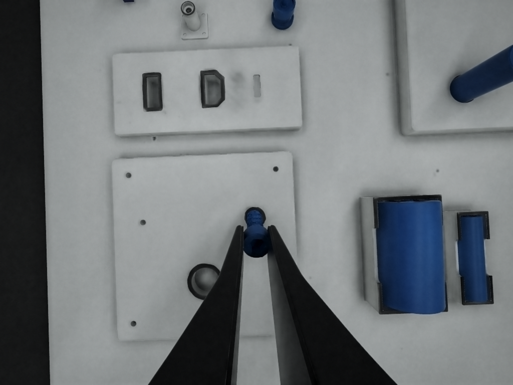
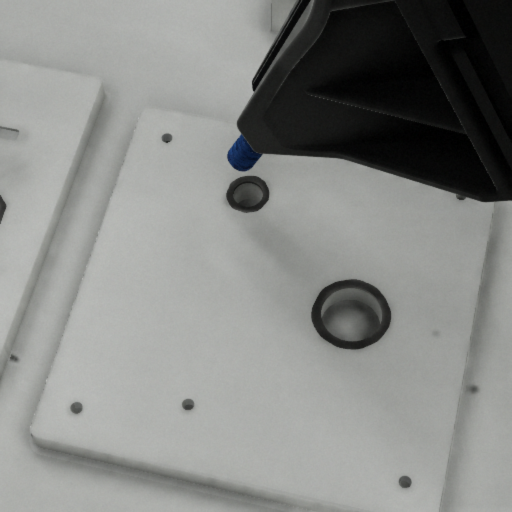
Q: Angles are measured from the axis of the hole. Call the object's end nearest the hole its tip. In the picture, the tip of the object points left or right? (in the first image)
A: left

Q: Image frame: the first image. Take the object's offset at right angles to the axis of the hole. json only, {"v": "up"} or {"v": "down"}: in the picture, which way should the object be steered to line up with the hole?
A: {"v": "down"}

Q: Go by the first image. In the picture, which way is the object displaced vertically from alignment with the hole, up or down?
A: Up

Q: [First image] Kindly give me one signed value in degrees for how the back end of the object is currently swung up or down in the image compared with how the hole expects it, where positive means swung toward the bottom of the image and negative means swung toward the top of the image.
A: +22°

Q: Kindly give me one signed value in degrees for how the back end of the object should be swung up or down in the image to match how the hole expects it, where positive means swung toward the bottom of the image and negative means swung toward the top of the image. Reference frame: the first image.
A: -22°

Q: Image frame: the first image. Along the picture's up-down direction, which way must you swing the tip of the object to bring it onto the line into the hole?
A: Downward
